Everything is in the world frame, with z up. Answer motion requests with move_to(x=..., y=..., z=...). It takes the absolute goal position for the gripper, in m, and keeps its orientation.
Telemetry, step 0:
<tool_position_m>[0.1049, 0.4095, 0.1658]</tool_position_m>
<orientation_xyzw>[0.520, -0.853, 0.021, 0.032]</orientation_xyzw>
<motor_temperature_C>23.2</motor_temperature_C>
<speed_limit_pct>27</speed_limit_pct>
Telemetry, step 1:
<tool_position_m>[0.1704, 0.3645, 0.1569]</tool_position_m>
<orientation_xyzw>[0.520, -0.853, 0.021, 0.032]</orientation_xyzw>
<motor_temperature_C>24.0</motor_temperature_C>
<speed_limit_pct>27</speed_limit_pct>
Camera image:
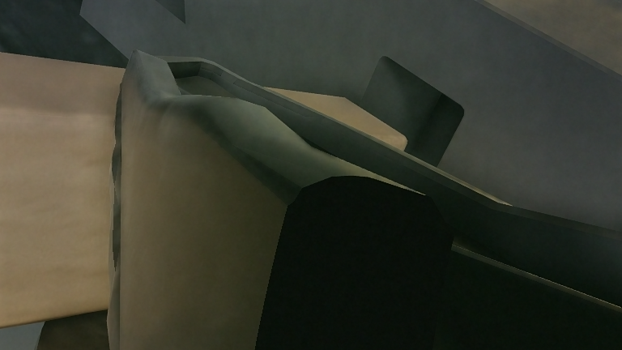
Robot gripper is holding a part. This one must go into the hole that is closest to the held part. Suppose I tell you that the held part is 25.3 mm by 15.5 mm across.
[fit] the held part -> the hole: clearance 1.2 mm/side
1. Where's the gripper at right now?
[0.1704, 0.3645, 0.1569]
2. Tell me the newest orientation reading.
[0.520, -0.853, 0.021, 0.032]
